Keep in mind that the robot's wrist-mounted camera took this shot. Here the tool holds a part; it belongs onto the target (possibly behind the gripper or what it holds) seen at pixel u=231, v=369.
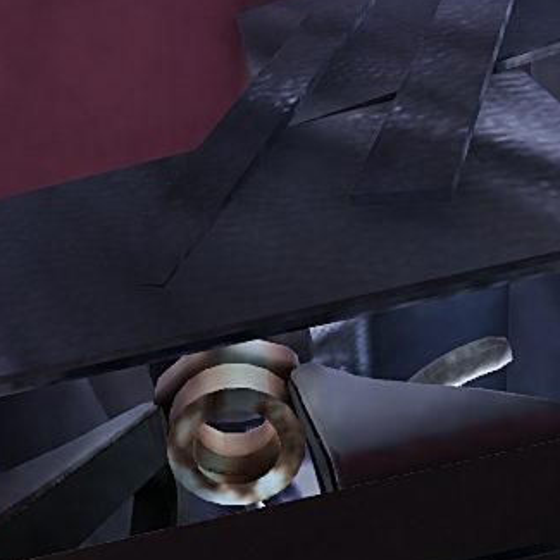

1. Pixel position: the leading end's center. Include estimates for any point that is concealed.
(234, 397)
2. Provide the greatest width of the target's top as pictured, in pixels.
162
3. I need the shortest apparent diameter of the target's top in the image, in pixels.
120
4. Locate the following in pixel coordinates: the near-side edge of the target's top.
(224, 303)
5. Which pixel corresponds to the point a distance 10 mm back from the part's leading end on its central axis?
(235, 428)
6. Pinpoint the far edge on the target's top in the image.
(238, 426)
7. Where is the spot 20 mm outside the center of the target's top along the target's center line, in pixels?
(241, 451)
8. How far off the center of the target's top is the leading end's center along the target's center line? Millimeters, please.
7.1 mm
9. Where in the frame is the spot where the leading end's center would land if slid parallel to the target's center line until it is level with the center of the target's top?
(231, 371)
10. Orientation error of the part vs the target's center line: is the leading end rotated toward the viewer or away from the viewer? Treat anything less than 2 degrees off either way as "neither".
Away
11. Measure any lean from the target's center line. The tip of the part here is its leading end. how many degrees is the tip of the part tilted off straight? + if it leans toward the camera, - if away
-15°
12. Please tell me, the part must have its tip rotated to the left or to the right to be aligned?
To the left.
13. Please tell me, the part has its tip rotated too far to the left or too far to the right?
Too far to the right.
